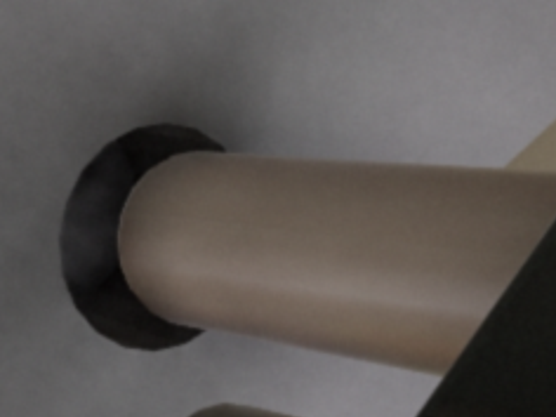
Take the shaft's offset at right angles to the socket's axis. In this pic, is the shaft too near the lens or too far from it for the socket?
Too far
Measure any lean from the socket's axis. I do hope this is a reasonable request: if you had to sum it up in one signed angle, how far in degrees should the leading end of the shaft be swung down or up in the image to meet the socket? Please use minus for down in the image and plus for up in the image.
+3°
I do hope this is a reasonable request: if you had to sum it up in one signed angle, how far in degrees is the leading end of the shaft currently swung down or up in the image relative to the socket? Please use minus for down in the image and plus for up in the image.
-3°
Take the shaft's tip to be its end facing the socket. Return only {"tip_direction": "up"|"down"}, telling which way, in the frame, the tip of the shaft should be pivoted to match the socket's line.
{"tip_direction": "up"}
